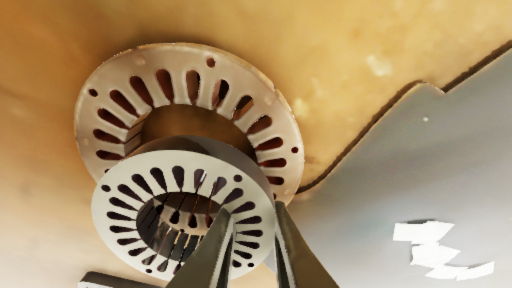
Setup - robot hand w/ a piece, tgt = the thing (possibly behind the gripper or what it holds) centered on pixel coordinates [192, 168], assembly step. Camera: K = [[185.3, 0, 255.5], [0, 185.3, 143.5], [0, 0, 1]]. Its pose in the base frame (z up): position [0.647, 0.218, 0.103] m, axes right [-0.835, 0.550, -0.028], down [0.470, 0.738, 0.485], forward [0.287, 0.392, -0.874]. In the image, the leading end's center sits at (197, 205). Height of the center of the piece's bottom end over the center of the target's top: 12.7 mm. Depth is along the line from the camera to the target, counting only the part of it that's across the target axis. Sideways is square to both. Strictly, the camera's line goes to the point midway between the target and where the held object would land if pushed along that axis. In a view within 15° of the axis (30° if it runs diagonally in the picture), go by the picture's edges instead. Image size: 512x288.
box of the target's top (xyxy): [73, 43, 304, 237]
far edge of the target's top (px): (166, 230)
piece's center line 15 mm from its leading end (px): (188, 227)
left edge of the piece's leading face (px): (118, 176)
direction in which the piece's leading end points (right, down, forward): [0.00, -0.42, 0.91]
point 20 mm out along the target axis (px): (179, 192)
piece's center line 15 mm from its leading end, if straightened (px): (188, 228)
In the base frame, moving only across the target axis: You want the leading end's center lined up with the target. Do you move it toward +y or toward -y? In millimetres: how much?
-y, 16.2 mm
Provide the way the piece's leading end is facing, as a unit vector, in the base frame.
[0.07, 0.05, -1.00]
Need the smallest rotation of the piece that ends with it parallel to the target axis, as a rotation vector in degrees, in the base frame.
[-3, 4, 0]
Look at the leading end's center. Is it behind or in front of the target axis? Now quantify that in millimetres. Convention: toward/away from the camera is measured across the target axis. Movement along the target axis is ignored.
behind, 13.1 mm
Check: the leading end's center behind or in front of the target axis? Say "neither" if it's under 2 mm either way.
behind
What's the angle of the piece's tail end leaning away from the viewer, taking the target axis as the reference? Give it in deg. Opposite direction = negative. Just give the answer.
-5
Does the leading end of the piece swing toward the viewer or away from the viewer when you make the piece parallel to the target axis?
toward
